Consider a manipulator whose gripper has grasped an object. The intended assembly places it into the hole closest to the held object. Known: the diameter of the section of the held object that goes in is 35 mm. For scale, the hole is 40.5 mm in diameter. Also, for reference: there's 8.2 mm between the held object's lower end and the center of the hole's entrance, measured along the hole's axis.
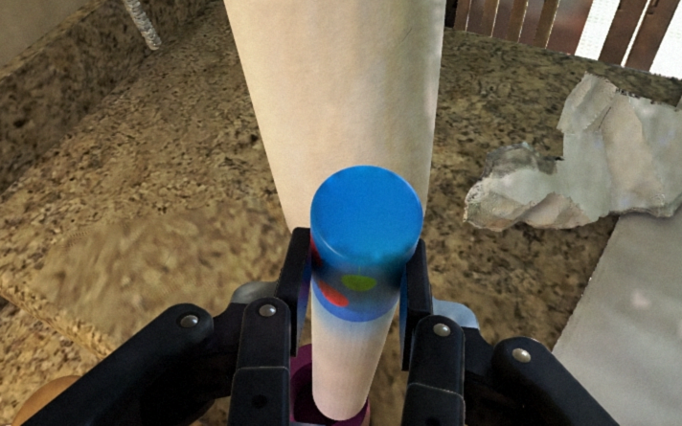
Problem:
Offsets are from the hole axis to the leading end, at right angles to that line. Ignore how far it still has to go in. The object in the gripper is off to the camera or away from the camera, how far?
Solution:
To the camera, 4.4 mm.
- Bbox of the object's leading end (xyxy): [312, 360, 366, 420]
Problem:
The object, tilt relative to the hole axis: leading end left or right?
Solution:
Left
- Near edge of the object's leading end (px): [348, 419]
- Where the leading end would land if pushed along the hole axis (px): [340, 393]
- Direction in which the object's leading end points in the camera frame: [0.00, 0.65, 0.76]
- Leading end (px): [339, 389]
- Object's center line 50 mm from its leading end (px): [341, 367]
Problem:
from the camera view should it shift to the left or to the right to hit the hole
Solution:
to the left
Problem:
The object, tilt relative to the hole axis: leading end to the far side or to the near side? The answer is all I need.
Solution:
Far side
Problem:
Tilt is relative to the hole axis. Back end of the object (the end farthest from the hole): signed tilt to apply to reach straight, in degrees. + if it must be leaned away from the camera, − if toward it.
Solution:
4°
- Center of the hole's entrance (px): [317, 394]
